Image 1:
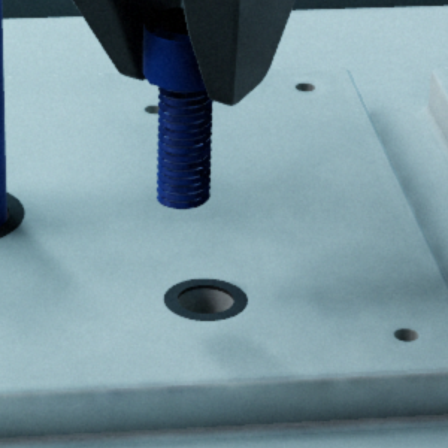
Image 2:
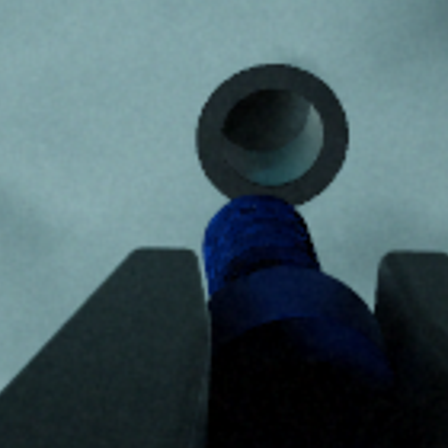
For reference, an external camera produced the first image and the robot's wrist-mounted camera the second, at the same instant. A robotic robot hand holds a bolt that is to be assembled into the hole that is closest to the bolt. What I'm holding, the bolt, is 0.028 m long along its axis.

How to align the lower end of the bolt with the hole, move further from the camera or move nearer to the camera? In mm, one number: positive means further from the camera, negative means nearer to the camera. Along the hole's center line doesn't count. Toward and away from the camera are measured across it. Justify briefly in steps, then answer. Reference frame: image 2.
Image 2: leading end at (255, 242), hole at (272, 138)
Image 1: leading end at (183, 197), hole at (205, 299)
Let g be the gap along the axis, d the offset away from image 2's camera, and s the offset to the right in image 2
s ≈ -3.6 mm
In image 2 it looks 7.0 mm out along the axis: 0.31 g + 0.95 d + 0.04 s = 7.0
In image 1 it looks 15.4 mm out along the axis: 0.86 g - 0.49 d - 0.12 s = 15.4
Solving: g = 18.3 mm, d = 1.6 mm
Answer: -1.6

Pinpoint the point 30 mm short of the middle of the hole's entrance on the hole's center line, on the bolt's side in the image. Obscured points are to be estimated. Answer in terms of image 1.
(210, 125)

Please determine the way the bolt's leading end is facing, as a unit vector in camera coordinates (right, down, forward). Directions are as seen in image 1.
[-0.02, 0.87, 0.49]

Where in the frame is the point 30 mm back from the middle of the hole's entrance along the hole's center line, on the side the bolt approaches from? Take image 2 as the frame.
(315, 269)

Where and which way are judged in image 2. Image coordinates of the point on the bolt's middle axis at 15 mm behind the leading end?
(275, 323)

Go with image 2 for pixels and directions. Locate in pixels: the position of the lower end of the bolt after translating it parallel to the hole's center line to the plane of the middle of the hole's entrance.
(236, 166)

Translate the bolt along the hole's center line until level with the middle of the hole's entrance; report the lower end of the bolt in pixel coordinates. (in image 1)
(181, 300)

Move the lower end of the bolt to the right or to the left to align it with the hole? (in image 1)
right

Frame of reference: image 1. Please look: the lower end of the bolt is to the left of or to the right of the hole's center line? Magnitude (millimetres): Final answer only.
3.8 mm left
